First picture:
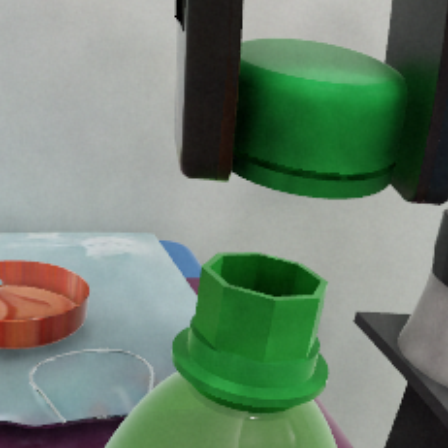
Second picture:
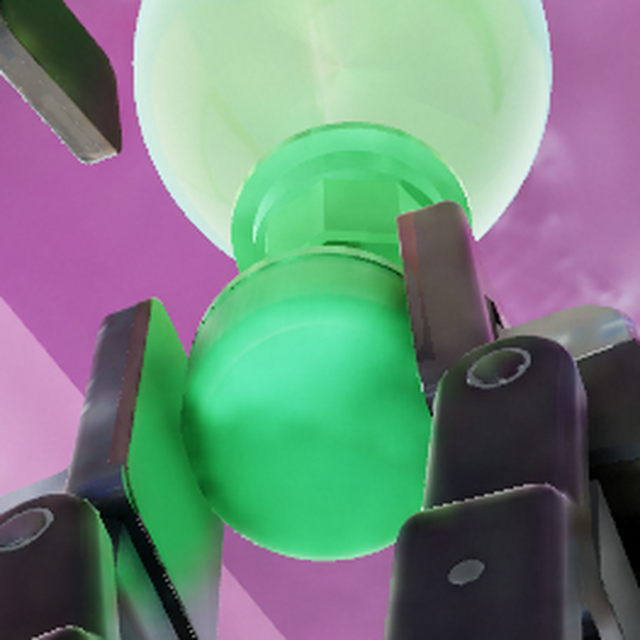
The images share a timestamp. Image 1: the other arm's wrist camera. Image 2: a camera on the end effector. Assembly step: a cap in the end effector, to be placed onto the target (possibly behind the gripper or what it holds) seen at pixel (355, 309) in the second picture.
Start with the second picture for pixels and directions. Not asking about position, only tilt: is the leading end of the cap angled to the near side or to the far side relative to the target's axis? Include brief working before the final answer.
If it were straight, the cap would be seen about 37° from end-on
It's seen about 22° from end-on
Its back end leans 37 - 22 = 15° to the near side, so its leading end points to the far side
Final answer: far side

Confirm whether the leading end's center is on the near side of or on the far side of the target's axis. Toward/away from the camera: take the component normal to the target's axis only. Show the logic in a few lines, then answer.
The second picture: leading end at (325, 374), target at (355, 309)
The first picture: leading end at (303, 155), target at (266, 273)
Let g be the gap along the axis, d the offset away from the second picture's camera, and s the offset to the right in the second picture
s ≈ -3.8 mm
In the second picture it looks 6.8 mm out along the axis: 0.57 g + 0.82 d + 0.01 s = 6.8
In the first picture it looks 20.1 mm out along the axis: 0.94 g + 0.34 d + 0.03 s = 20.1
Solving: g = 24.7 mm, d = -8.8 mm
Final answer: near side

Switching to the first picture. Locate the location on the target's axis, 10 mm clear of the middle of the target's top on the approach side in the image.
(274, 223)

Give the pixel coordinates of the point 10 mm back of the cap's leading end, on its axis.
(310, 97)

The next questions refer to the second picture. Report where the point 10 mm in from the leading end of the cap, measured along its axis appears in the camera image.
(325, 411)

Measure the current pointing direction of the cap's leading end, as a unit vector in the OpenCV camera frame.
[-0.03, -0.26, 0.96]

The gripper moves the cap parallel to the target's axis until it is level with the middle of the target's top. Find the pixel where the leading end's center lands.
(322, 251)

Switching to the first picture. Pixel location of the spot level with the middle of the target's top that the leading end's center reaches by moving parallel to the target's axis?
(279, 294)
